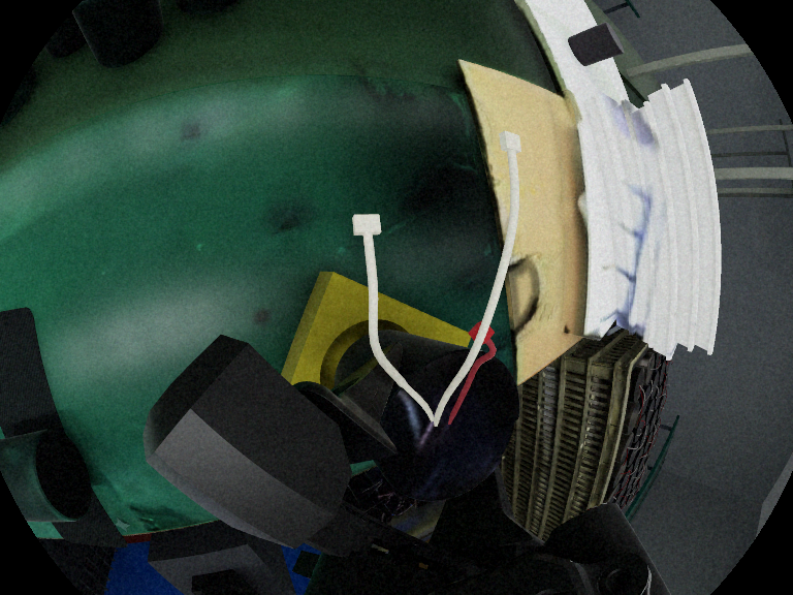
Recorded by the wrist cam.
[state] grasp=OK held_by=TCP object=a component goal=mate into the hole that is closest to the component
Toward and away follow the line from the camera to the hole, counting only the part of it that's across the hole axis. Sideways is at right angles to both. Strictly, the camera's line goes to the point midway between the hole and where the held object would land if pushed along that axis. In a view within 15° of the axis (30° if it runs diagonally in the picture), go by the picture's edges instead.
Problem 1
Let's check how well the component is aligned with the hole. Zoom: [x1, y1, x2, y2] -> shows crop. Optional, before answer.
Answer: [240, 140, 650, 550]
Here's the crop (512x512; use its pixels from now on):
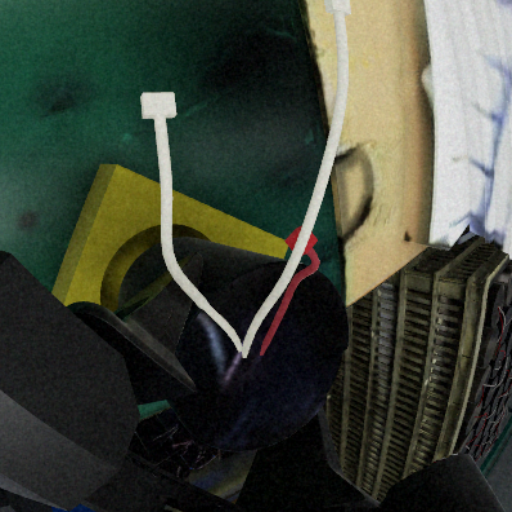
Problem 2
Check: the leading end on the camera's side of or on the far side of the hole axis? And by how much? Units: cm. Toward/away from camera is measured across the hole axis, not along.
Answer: far side, 0.61 cm
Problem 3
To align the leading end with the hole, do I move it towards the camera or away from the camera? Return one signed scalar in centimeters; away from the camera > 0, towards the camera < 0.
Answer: -0.61
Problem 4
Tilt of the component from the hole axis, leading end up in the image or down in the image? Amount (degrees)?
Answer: down, 0.3°
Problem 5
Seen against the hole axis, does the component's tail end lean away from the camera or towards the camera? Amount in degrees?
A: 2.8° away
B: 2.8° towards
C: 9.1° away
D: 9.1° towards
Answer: D
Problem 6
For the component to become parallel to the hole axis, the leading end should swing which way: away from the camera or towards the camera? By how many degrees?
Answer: towards, 9.1°
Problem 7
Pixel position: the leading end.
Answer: (181, 301)
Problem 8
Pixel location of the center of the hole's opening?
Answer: (167, 291)
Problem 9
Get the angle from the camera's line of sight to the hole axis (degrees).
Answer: 30.7°
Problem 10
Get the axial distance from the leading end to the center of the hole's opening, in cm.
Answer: 0.90 cm
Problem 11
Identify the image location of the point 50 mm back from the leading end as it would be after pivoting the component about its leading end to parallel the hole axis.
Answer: (226, 334)
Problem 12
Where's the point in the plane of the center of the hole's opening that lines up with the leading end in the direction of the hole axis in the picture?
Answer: (174, 296)
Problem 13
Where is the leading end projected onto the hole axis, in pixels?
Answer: (173, 296)
